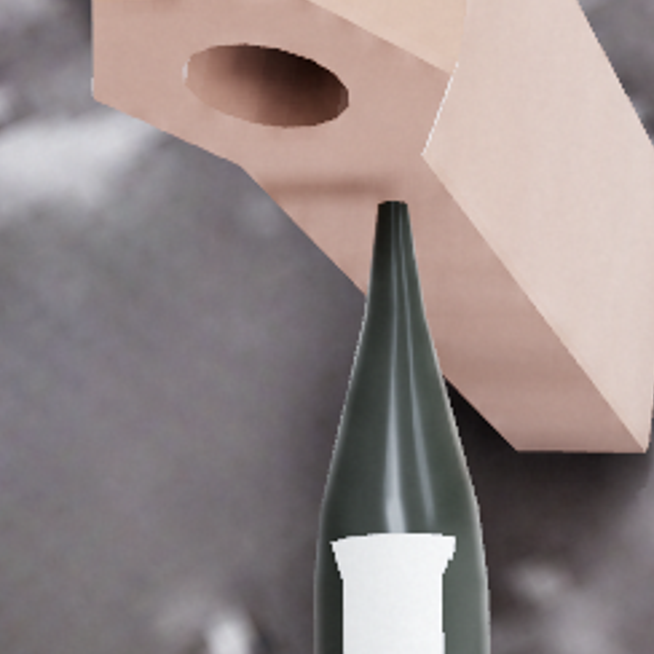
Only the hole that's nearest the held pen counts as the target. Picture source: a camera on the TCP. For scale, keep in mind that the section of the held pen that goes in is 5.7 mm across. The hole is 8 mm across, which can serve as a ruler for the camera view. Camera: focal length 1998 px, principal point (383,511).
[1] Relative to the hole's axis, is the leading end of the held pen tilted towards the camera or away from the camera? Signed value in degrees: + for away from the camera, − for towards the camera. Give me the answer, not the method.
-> -5
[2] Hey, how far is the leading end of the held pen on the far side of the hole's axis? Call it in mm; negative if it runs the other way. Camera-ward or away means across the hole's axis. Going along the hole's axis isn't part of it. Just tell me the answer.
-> 7.9
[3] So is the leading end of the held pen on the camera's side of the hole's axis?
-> No
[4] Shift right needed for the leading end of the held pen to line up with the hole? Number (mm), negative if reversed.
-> -7.2
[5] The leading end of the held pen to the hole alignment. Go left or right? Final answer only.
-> Left
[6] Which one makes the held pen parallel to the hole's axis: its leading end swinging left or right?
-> Right
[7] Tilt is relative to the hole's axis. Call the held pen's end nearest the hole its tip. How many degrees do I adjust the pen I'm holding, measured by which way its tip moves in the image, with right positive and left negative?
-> 10°
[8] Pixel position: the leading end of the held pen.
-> (392,205)
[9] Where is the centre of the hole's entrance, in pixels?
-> (265,87)
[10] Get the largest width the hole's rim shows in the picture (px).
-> 171 px
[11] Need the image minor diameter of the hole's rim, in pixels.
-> 78 px
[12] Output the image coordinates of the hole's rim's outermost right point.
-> (350,102)
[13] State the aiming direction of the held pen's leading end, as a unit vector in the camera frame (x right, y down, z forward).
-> [-0.02, -0.98, 0.18]
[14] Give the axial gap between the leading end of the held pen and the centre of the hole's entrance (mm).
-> 1.4 mm
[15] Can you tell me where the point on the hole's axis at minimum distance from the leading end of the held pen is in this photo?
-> (261,113)
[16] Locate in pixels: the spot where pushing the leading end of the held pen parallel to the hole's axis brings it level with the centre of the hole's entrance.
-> (396,181)
